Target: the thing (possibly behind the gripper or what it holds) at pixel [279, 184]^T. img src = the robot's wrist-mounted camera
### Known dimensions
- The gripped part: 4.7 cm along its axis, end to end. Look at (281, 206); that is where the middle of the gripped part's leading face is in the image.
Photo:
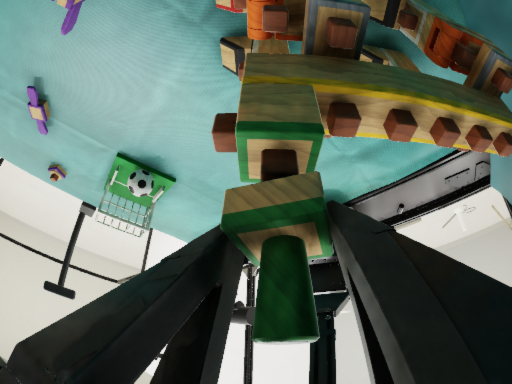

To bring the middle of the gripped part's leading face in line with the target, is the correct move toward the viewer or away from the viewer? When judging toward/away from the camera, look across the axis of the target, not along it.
toward
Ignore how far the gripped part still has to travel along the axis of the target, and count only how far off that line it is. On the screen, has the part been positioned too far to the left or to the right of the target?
It has been positioned too far to the right.
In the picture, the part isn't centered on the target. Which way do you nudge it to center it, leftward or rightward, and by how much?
Leftward, 0.8 mm
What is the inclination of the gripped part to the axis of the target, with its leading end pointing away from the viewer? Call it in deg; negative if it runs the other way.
6
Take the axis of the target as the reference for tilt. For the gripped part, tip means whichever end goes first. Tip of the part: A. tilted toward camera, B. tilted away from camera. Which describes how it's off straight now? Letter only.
B
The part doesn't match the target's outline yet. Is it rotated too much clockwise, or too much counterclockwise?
It's rotated too much counterclockwise.
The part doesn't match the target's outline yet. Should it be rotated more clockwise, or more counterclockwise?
It should be rotated more clockwise.
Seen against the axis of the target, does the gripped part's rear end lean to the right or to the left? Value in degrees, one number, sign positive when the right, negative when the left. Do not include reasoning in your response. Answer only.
1
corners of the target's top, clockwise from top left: (261, 173), (298, 174), (294, 194), (261, 194)
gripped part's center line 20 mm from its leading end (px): (283, 257)
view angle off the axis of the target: 55 degrees
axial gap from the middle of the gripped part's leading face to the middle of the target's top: 6.4 mm
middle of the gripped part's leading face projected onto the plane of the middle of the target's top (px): (281, 191)
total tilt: 6 degrees
